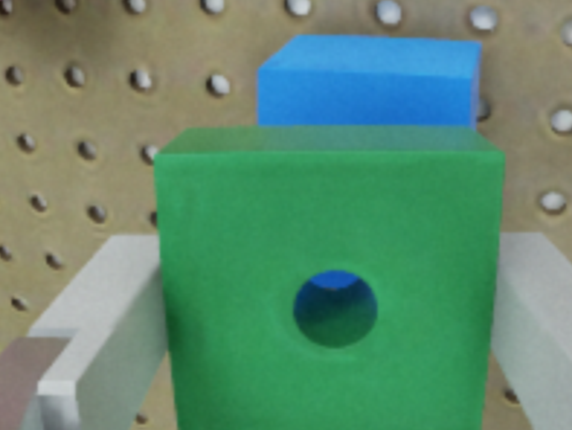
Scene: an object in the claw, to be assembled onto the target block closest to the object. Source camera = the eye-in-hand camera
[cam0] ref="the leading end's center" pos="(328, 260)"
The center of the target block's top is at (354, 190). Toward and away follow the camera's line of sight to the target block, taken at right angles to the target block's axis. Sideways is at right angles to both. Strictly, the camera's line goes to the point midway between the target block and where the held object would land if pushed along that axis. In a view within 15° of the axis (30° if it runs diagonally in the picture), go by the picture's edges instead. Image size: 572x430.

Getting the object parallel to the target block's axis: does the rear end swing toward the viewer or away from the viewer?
Away
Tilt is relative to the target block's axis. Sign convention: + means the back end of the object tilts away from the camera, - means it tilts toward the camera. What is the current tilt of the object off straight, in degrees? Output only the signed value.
-19
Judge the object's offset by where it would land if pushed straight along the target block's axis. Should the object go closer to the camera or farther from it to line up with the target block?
Closer
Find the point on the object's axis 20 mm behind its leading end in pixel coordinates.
(329, 293)
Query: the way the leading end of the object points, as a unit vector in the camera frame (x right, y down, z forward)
[-0.04, -0.34, 0.94]
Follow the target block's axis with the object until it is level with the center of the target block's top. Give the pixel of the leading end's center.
(354, 207)
